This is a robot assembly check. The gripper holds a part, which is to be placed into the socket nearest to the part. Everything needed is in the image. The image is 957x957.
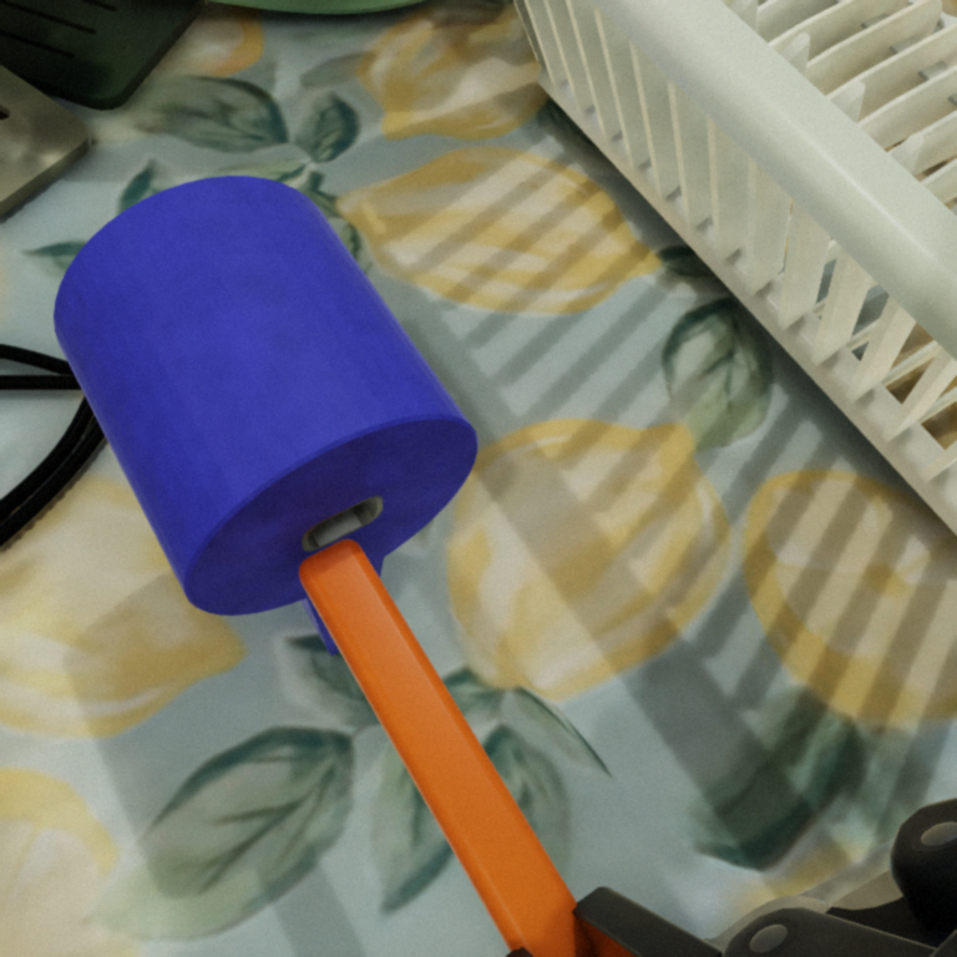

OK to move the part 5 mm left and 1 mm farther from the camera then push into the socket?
No. That move goes the wrong way. Move the part 5 mm right and 1 mm farther from the camera. Then slide it straight in.
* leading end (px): [324, 552]
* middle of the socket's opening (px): [343, 524]
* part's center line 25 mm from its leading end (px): [400, 682]
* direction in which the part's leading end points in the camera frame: [-0.54, -0.77, 0.34]
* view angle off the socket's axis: 68°
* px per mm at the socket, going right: 6.0
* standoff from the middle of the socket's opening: 3 mm
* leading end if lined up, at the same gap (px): [351, 538]
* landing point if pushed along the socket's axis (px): [315, 538]
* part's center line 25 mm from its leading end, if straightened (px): [400, 683]
